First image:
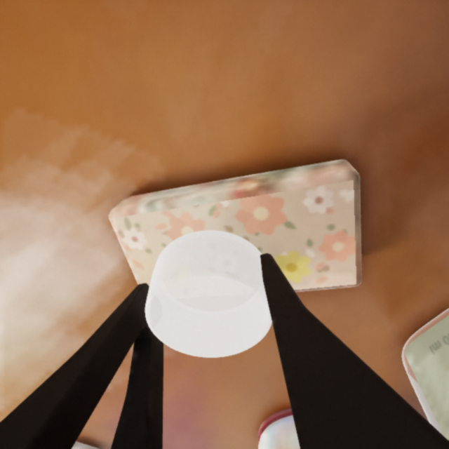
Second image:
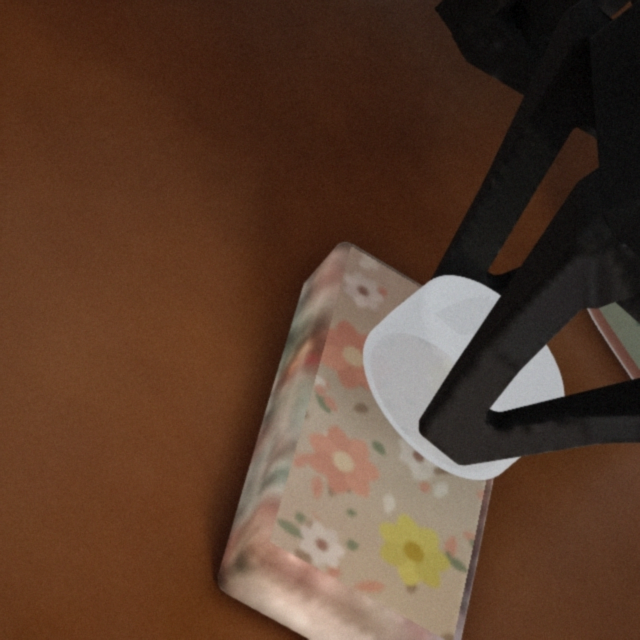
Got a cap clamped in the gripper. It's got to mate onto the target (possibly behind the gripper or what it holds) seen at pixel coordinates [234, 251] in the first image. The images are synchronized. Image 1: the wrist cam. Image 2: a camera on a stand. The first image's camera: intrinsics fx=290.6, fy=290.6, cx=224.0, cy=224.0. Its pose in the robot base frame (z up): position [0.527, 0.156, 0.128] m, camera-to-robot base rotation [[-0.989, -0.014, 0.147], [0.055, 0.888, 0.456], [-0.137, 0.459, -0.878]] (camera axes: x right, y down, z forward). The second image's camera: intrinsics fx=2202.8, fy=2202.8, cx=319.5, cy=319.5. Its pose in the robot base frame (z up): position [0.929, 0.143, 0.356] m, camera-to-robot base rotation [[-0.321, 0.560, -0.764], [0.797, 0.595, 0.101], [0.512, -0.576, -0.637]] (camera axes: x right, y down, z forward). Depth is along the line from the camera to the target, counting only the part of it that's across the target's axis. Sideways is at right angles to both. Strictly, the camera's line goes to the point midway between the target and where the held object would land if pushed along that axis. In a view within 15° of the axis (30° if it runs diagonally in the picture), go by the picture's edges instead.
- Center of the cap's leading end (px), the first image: (211, 276)
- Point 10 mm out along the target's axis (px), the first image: (231, 264)
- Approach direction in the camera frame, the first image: [0.14, -0.46, 0.88]
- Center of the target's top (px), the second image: (401, 431)
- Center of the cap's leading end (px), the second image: (436, 401)
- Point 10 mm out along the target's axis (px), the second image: (424, 408)
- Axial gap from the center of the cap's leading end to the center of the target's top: 19 mm
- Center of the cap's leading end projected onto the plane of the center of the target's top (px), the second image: (391, 446)
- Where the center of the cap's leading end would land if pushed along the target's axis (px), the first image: (219, 250)
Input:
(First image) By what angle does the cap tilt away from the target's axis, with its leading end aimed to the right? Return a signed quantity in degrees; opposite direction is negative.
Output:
-8
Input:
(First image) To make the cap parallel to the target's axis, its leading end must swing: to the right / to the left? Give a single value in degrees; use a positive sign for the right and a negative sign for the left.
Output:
8
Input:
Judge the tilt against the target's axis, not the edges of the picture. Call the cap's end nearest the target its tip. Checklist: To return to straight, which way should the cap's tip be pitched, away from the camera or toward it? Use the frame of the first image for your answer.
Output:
The tip should be pitched 3° away from the camera.
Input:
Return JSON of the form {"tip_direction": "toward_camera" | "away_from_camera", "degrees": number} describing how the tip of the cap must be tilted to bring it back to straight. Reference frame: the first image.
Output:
{"tip_direction": "away_from_camera", "degrees": 3}
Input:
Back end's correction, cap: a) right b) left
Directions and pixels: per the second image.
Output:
b
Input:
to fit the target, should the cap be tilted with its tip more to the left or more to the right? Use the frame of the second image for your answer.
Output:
right
